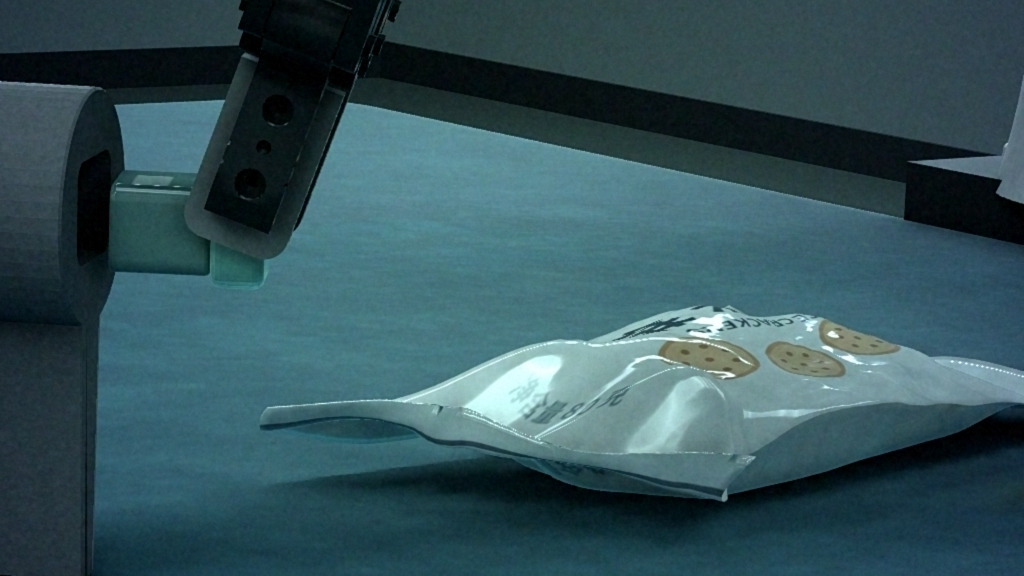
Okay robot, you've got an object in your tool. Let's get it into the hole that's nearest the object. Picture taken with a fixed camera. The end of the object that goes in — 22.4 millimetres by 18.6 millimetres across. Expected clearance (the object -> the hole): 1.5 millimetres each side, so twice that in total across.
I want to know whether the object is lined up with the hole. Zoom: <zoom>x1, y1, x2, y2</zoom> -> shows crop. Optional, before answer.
<zoom>10, 110, 290, 390</zoom>
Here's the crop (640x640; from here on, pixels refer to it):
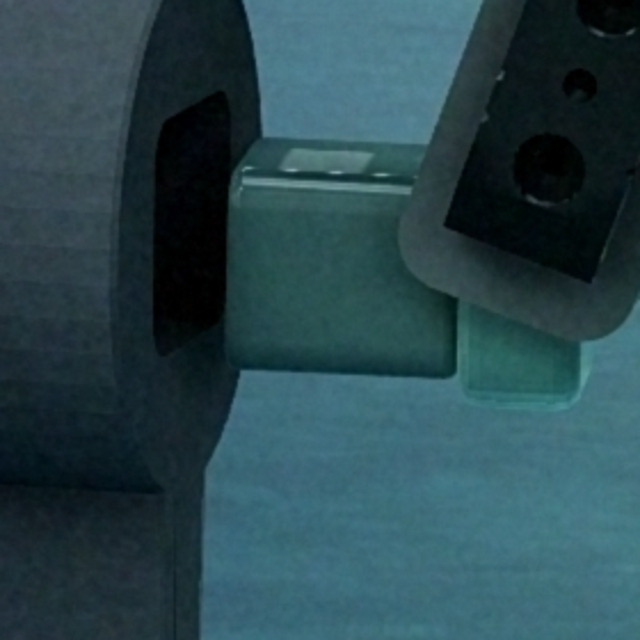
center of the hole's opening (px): [192, 222]
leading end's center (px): [239, 252]
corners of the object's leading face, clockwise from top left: [256, 130], [251, 329], [222, 376], [227, 172]
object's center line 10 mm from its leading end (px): [349, 256]
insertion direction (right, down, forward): [-0.99, -0.06, 0.15]
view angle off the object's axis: 84 deg
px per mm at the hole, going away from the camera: 2.9
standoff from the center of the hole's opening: 4 mm
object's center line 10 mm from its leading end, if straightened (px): [346, 258]
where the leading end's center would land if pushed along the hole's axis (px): [192, 249]
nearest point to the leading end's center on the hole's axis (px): [239, 225]
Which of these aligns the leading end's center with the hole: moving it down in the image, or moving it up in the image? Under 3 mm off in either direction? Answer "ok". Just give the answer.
ok
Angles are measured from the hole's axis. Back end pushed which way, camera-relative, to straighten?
Toward the camera.
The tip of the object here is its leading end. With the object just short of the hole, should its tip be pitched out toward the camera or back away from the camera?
Back away from the camera
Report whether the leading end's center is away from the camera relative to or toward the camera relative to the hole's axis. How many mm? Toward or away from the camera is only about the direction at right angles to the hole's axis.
1 mm away
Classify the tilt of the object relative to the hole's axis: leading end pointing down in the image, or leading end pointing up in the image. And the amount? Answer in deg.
1 deg down
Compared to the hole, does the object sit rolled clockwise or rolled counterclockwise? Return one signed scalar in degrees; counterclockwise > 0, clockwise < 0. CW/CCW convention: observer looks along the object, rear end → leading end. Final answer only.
0
